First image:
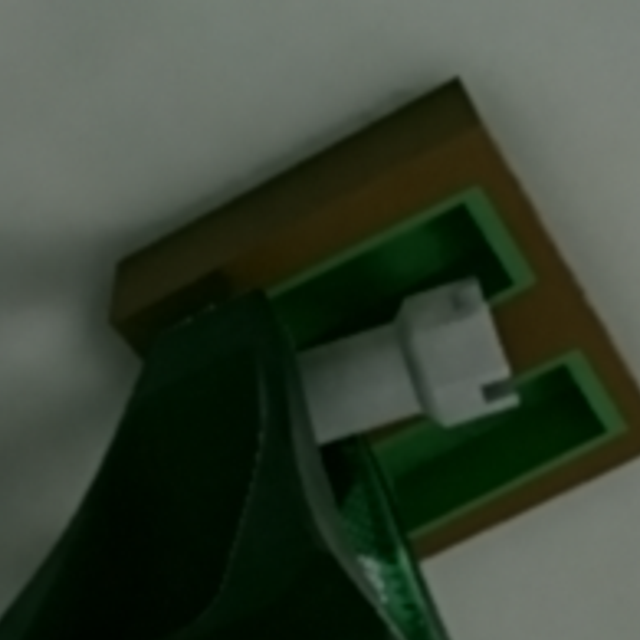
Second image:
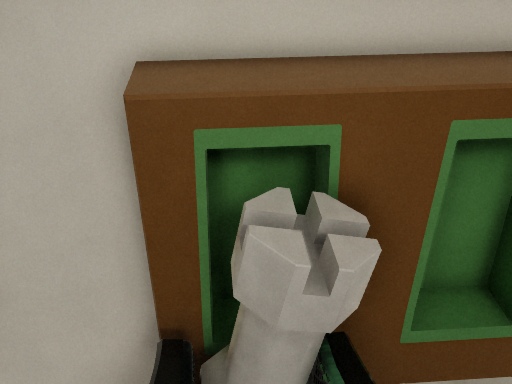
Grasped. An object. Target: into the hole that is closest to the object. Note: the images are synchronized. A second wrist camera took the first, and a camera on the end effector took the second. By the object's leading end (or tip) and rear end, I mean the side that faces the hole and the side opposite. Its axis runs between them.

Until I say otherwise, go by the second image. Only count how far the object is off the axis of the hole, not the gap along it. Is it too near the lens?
No
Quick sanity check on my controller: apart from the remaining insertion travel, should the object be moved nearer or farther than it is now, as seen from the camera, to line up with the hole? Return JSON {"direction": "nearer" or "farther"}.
{"direction": "nearer"}
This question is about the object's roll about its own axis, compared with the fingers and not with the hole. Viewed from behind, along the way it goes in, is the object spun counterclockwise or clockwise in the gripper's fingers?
clockwise
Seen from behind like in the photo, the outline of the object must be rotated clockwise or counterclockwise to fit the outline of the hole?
counterclockwise
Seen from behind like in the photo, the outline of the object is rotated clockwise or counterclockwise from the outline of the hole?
clockwise
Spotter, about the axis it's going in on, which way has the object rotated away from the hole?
Clockwise
